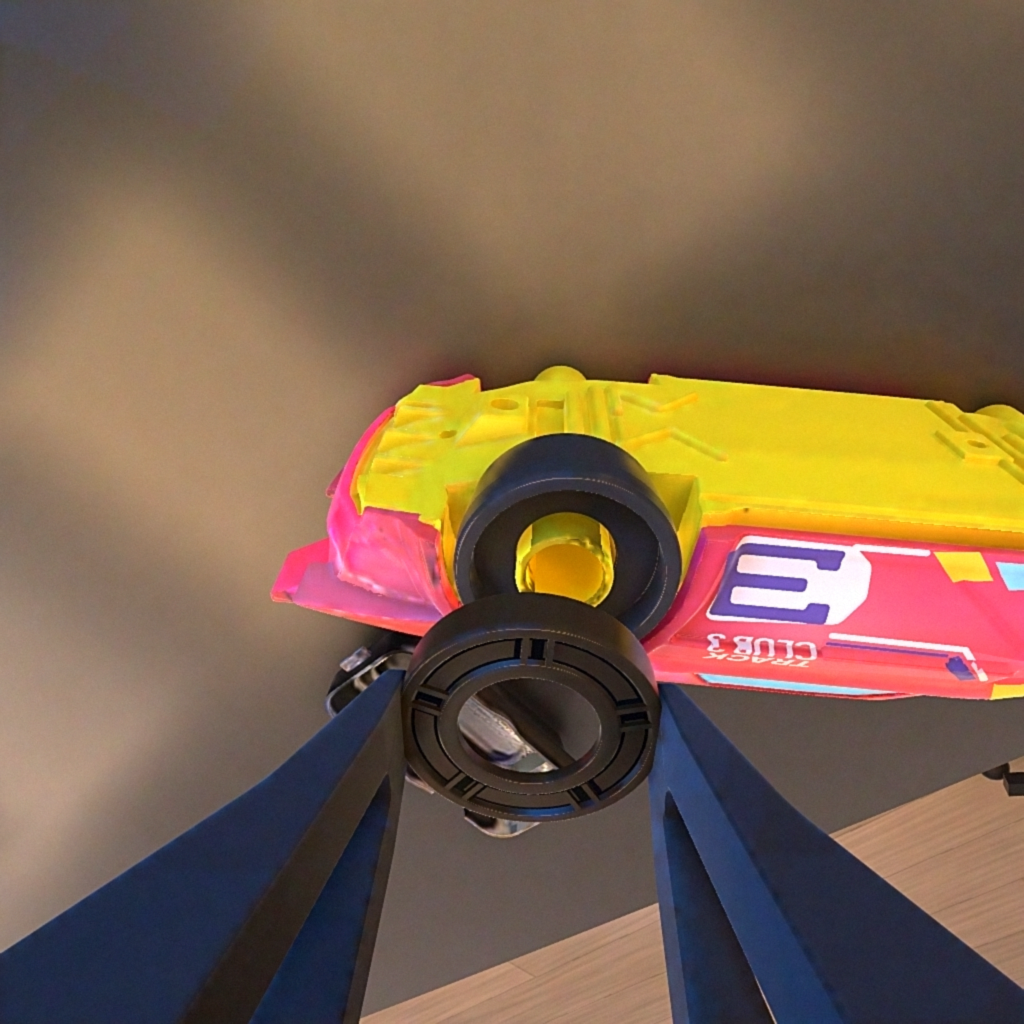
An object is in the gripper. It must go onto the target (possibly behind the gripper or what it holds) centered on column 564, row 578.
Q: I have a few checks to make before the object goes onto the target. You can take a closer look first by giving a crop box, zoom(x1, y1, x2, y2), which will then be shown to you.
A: zoom(380, 440, 800, 860)
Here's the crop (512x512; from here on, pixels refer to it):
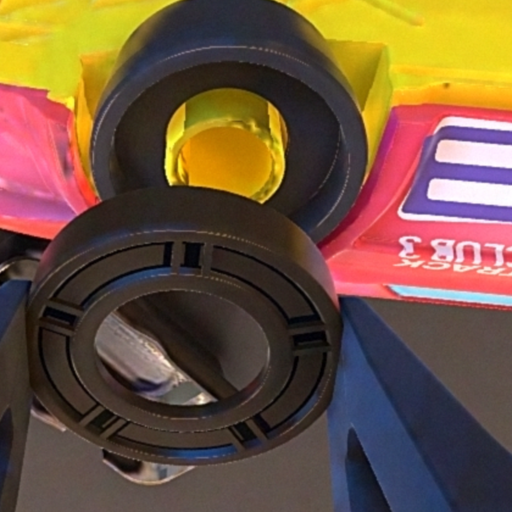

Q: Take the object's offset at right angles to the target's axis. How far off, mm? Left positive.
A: 5.8 mm

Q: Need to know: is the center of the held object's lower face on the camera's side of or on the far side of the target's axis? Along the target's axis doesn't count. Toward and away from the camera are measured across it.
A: camera's side

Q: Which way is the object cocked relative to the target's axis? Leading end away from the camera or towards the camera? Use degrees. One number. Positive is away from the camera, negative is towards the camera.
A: 1
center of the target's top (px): [224, 168]
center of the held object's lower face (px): [183, 307]
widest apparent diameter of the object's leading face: 304 px
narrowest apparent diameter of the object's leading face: 227 px
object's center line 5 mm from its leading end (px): [182, 336]
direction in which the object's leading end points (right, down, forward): [0.05, -0.49, 0.87]
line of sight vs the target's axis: 35°
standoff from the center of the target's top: 37.7 mm
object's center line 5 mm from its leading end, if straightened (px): [182, 337]
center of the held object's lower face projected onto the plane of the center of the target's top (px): [189, 142]
